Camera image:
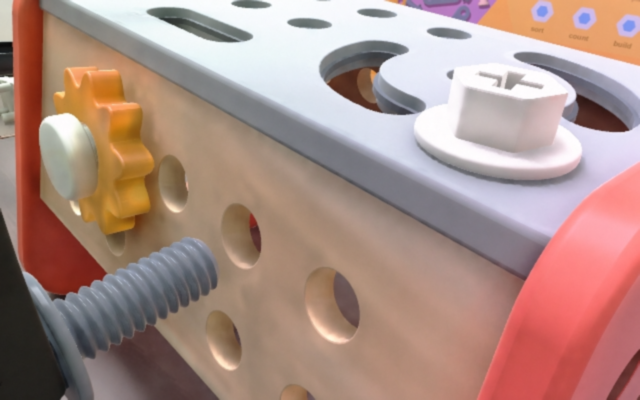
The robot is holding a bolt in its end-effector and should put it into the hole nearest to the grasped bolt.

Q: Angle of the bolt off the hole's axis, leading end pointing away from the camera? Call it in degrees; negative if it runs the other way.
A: -7
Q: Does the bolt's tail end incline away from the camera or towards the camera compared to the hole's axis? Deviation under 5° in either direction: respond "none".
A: away
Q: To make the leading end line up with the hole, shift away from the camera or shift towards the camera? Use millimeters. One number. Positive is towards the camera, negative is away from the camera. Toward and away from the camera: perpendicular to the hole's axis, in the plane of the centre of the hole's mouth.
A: 5
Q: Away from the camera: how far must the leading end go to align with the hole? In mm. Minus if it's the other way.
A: -5
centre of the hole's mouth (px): [240, 236]
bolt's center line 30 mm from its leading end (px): [96, 318]
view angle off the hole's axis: 55°
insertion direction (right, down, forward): [0.71, -0.14, 0.69]
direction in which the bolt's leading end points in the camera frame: [0.72, -0.37, 0.58]
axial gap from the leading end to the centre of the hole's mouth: 8 mm
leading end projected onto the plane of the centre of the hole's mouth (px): [232, 254]
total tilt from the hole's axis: 15°
